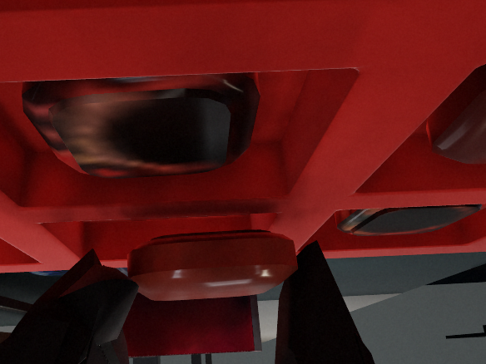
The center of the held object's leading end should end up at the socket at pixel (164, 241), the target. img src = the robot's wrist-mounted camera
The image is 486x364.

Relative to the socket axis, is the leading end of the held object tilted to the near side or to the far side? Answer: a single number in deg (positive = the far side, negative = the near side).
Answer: -1
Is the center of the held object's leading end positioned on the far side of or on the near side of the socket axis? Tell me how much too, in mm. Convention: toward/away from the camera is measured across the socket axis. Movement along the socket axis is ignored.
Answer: 24.4 mm to the near side
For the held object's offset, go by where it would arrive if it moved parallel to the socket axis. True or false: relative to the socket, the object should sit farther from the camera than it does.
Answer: True
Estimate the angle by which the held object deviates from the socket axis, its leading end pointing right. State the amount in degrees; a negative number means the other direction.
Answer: -1
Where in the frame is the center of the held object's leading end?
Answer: (206, 245)
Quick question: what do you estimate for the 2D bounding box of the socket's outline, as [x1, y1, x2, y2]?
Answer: [39, 212, 285, 262]
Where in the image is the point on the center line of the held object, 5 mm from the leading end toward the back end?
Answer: (208, 270)
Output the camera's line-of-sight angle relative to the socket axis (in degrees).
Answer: 79
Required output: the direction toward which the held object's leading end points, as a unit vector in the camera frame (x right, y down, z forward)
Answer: [-0.06, -0.93, 0.36]
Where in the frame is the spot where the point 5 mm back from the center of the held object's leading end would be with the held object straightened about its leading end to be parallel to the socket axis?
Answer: (208, 269)
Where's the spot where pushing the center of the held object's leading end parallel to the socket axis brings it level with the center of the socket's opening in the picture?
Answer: (204, 217)
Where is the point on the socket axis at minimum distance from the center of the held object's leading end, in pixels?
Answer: (165, 265)
